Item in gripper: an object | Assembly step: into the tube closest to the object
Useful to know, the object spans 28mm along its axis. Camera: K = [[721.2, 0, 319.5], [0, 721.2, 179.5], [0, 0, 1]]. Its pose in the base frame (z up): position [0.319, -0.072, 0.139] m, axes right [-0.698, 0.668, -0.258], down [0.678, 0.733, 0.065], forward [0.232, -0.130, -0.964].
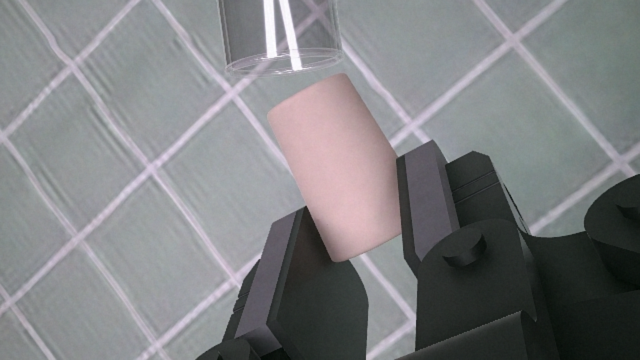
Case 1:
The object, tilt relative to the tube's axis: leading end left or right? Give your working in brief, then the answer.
Leading end at (305, 93)
20 mm back along its center line: (360, 196)
If it were straight, that would be at (320, 209)
The difference has a component of 41.0 px right
At about 5.86 px/mm, that's 41.0 / 5.86 = 7.0 mm
Its back end leans asin(7.0 / 20) = 20° that way, so its leading end points left
Answer: left

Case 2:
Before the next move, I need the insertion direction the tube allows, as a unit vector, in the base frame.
[-0.58, -0.81, -0.01]

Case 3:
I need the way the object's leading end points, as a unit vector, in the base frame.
[-0.27, -0.96, 0.07]

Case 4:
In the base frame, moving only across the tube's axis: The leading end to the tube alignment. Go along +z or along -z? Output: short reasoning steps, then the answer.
Move right ≈ -2.7 mm, along [-0.78, 0.56, -0.28]
Move farther from the camera ≈ -4.3 mm, along [0.23, -0.15, -0.96]
z: -2.7 × -0.28 + -4.3 × -0.96 = 4.9 mm
Answer: +z

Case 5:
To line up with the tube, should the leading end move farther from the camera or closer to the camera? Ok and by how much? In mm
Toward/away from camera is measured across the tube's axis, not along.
closer, 4.3 mm
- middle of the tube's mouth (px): (285, 67)
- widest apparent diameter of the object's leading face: 91 px
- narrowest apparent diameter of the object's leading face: 10 px
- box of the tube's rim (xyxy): [233, 57, 337, 77]
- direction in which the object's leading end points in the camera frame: [-0.47, -0.88, -0.01]
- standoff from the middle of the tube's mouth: 4.1 mm
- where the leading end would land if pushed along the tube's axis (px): (301, 69)
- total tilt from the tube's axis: 21°
